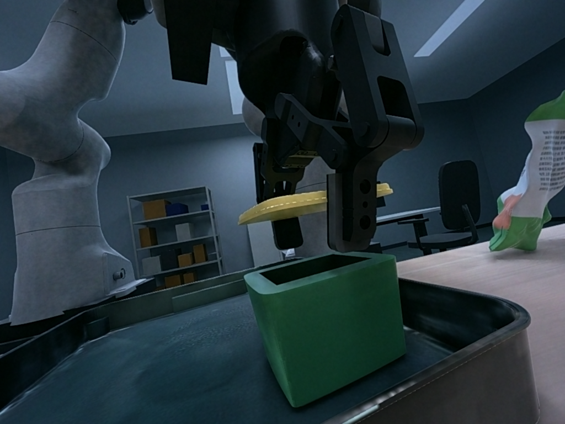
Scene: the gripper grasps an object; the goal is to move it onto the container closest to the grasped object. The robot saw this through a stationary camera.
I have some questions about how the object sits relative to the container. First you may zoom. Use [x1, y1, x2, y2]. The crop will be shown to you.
[160, 60, 500, 400]
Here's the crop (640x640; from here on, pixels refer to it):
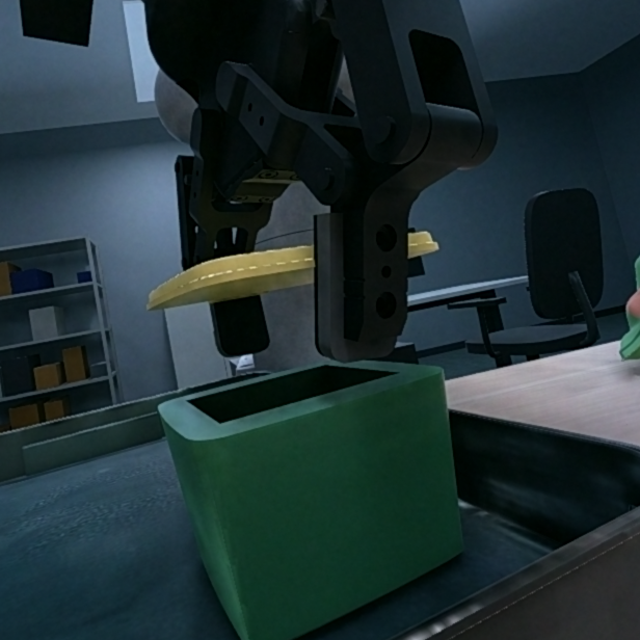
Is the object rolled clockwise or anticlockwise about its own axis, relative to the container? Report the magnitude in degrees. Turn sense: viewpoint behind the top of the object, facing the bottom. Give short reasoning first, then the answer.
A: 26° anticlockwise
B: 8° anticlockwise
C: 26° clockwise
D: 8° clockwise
Across its bottom, its midline runs from [160, 306] to [374, 270]
Matched to the container, that would run from [157, 308] to [384, 267]
So it's rolled about 8° anticlockwise
=> B
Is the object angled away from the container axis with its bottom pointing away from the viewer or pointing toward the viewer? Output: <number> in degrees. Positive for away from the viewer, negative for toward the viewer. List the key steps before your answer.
If it were straight, the object would be seen about 93° from end-on
It's seen about 93° from end-on
Its top leans 93 - 93 = 0°
=> 0
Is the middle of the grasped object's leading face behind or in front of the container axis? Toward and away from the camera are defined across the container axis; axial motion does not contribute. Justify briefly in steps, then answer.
Bottom at [281, 285], container at [286, 388]
Gap along the axis ≈ 34.7 mm
Pushed straight on, it lands at [301, 383]
Its miss has a component of 2.4 px away from the viewer
Scale that way ≈ 0.58 px/mm
Offset = 2.4 / 0.58 = 4.1 mm
=> Behind
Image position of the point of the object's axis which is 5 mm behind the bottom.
[278, 272]
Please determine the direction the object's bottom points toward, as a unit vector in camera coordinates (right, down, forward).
[0.19, 0.98, -0.08]
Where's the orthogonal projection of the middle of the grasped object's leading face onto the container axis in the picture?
[266, 288]
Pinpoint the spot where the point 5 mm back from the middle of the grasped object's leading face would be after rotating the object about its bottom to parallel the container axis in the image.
[279, 272]
